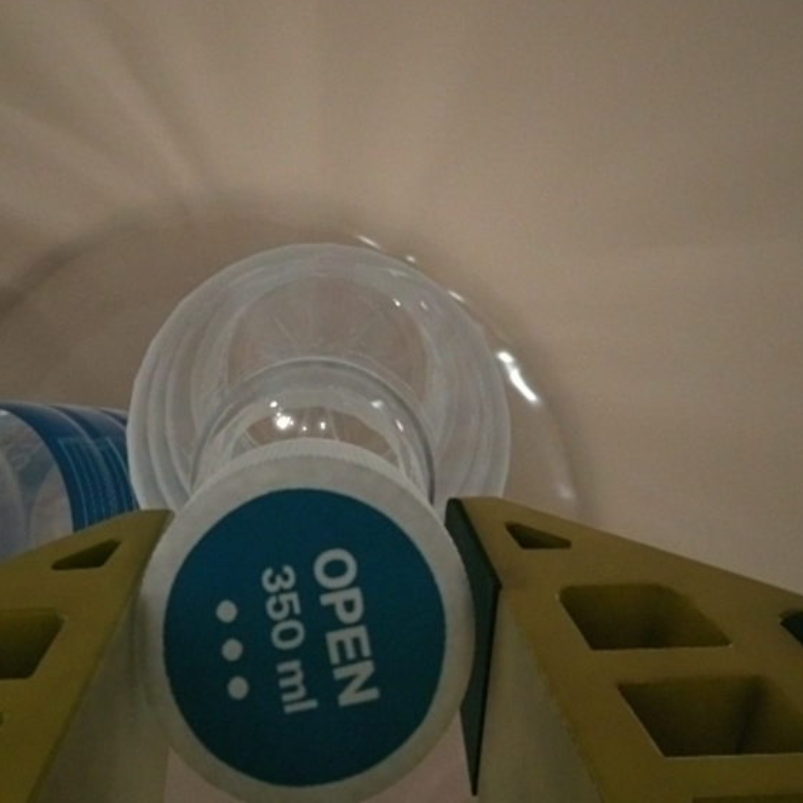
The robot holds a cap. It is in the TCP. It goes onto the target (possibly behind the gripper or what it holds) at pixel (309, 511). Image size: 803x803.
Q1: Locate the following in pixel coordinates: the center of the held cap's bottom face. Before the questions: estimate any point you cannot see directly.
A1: [308, 587]
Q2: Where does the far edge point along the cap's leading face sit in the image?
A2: [291, 744]
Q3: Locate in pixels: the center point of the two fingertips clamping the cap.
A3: [307, 535]
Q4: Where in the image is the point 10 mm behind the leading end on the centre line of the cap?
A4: [306, 617]
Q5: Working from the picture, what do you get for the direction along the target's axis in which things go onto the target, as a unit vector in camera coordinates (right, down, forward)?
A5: [-0.01, 0.04, 1.00]
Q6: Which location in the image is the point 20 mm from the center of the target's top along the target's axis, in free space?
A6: [301, 574]
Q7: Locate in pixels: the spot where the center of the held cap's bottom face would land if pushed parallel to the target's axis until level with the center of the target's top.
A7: [309, 577]
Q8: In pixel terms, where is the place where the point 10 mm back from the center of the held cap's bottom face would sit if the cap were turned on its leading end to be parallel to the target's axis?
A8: [304, 626]
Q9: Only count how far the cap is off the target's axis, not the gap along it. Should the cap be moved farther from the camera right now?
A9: No
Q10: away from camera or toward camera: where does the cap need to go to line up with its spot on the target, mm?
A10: toward camera, 7.0 mm
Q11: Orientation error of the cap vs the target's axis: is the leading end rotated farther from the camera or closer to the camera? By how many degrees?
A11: Farther, 5 degrees
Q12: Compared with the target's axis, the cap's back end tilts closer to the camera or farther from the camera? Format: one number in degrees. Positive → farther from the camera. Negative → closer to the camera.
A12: -5
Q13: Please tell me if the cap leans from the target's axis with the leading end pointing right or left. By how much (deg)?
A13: Left, 1 degree
